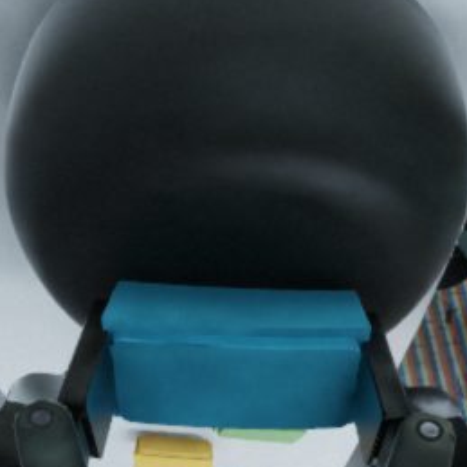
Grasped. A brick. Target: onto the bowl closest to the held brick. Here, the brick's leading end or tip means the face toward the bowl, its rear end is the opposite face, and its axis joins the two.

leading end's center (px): (235, 337)
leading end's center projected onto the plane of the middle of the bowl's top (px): (235, 311)
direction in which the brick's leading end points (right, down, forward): [-0.11, -0.19, 0.98]
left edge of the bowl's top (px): (62, 294)
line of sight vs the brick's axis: 34 degrees

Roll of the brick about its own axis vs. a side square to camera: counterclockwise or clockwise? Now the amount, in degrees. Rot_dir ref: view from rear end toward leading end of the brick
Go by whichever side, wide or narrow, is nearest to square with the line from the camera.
clockwise, 1 degree
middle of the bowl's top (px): (233, 304)
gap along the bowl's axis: 8.7 mm
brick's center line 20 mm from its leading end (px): (235, 381)

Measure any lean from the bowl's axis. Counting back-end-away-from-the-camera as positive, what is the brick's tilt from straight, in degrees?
-26 degrees

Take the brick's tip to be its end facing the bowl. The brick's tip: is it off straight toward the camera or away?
Away, by 26°.

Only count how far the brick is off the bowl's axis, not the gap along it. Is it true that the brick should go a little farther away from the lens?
No

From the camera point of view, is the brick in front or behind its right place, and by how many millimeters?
Behind, 4.0 mm
